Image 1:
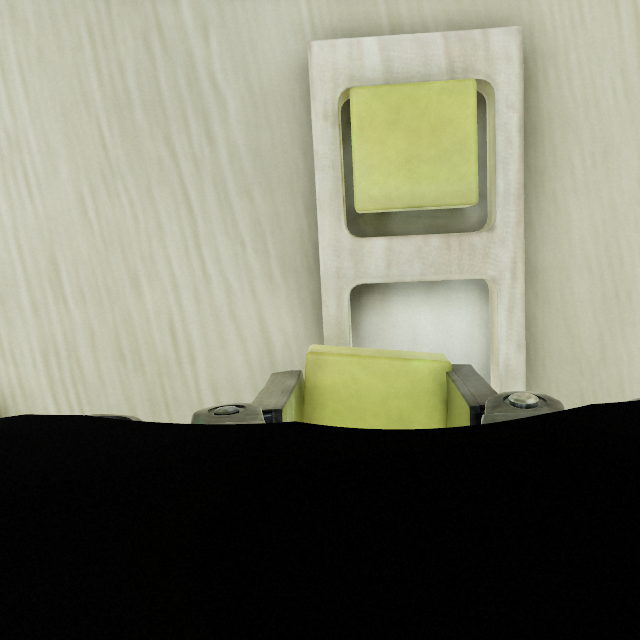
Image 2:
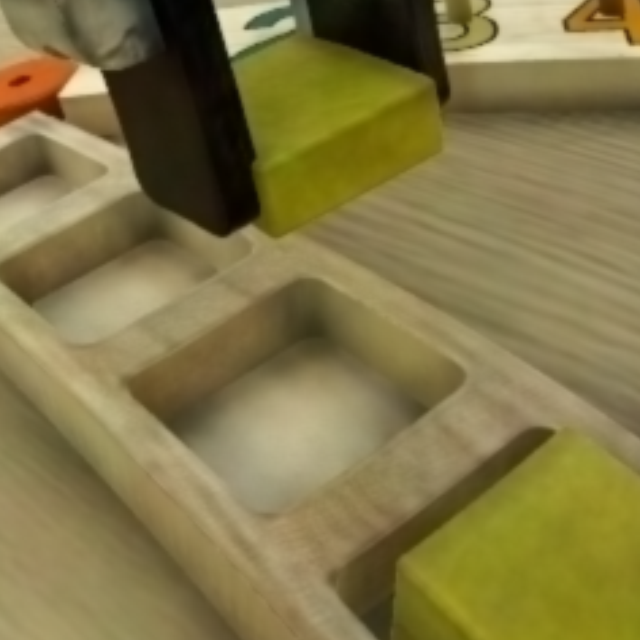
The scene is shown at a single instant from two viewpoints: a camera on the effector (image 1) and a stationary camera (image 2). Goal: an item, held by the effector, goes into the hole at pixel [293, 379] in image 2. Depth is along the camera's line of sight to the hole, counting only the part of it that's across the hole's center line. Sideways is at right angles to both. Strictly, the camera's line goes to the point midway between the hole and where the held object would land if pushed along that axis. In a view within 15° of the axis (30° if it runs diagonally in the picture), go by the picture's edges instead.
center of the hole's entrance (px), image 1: (424, 352)
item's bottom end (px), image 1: (372, 414)
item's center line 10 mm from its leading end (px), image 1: (373, 427)
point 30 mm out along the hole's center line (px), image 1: (435, 377)
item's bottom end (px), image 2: (300, 159)
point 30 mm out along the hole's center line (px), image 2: (263, 189)
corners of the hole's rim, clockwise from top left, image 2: (117, 382), (308, 270), (477, 374), (264, 522)
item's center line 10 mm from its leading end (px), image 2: (285, 94)
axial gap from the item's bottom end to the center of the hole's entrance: 0.025 m
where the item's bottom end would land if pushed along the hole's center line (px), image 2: (322, 308)
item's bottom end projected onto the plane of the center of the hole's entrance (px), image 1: (372, 388)

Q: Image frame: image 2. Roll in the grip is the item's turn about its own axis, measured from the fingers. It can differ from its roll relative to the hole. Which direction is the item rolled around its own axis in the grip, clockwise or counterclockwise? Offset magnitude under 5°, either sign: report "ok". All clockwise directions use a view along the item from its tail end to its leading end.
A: clockwise

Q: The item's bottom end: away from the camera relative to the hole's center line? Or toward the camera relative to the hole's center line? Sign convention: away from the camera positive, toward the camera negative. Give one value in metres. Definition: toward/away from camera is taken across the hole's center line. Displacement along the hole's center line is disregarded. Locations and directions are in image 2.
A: 0.016

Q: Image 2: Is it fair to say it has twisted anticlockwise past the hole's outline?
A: No

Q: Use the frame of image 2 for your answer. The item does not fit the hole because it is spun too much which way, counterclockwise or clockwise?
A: clockwise

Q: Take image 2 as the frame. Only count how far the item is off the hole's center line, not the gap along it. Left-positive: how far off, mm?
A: -6 mm

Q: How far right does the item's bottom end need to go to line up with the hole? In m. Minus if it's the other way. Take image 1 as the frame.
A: 0.014

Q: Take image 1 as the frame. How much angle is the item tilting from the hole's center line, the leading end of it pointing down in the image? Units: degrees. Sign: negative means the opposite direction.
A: 0
